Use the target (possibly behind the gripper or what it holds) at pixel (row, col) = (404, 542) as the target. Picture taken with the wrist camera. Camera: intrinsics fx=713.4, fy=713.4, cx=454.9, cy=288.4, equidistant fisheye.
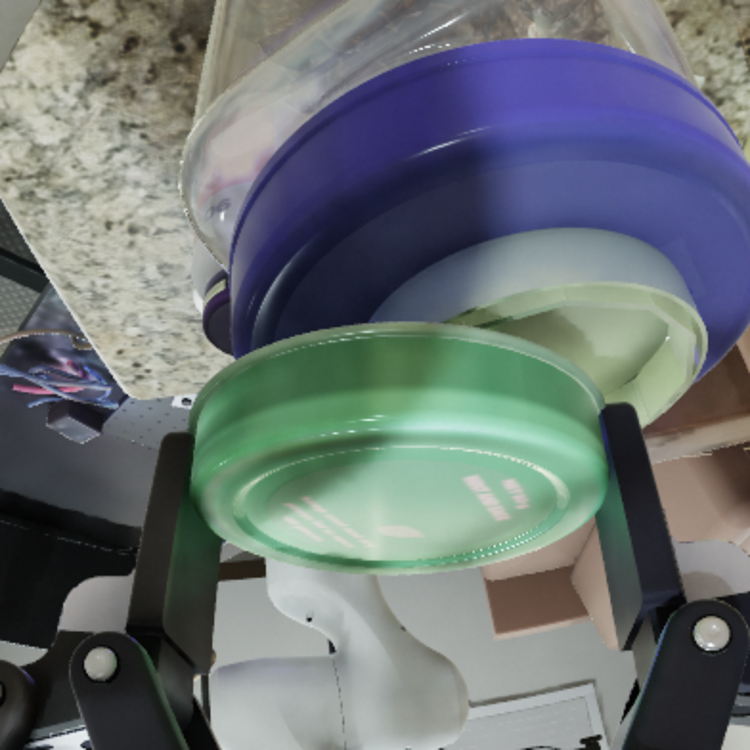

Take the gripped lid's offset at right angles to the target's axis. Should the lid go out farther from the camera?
Yes

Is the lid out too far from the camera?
No

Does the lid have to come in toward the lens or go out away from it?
out

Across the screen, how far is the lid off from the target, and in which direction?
27 mm to the left

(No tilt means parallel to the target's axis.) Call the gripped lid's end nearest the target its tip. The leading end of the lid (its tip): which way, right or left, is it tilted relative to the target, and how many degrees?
Right, 6°

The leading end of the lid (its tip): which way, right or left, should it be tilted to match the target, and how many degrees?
Left, 6°
